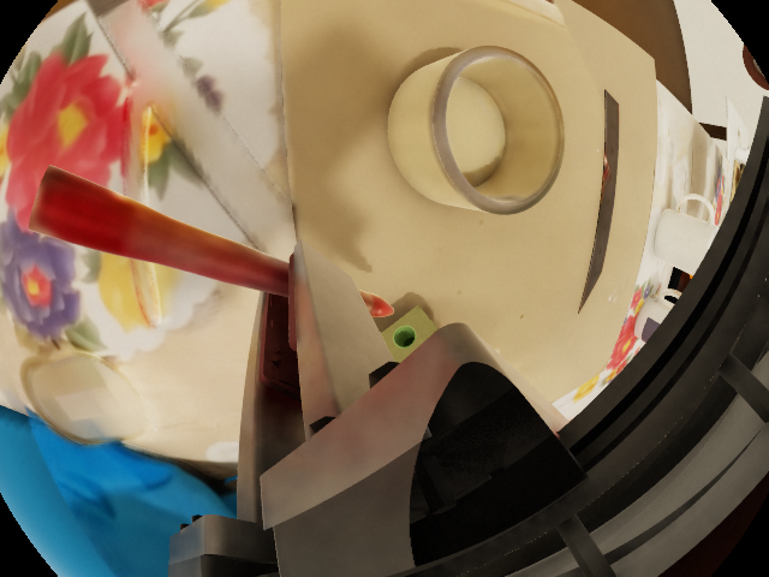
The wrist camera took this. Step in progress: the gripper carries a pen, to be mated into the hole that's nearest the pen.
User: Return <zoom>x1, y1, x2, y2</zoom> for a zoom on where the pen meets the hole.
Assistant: <zoom>320, 250, 450, 380</zoom>
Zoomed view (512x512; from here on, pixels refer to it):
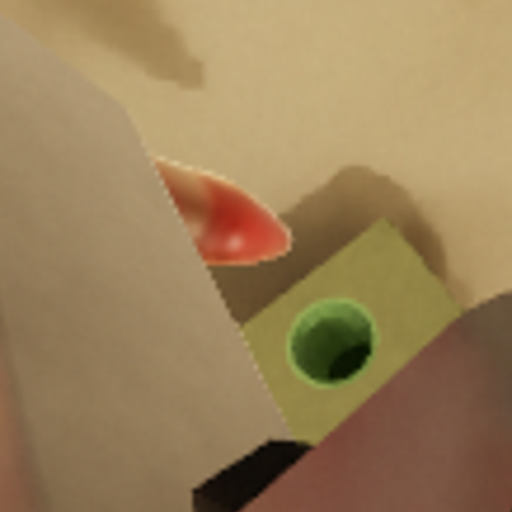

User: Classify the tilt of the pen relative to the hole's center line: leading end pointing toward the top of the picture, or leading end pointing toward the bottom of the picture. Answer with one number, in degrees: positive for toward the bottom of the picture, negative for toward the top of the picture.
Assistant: -16

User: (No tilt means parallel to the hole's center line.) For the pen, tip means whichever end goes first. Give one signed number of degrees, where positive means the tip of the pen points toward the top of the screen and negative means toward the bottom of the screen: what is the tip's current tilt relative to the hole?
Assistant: 16

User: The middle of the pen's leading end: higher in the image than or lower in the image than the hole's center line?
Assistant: Higher

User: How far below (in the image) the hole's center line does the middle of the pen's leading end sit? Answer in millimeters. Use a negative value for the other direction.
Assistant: -3.1

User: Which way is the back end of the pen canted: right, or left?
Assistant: It's canted left.

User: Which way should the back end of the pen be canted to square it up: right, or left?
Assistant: It should be canted right.

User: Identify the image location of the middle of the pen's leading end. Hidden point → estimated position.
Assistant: (277, 240)

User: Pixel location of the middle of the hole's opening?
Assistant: (331, 342)

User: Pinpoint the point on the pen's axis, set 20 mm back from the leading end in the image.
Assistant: (208, 220)

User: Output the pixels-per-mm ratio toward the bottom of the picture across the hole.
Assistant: 6.0

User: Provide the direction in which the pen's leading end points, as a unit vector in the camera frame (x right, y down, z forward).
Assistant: [0.43, 0.19, 0.89]

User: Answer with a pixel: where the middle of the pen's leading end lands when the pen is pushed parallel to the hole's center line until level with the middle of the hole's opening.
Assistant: (340, 322)

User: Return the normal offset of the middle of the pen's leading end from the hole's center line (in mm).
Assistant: 3.5 mm
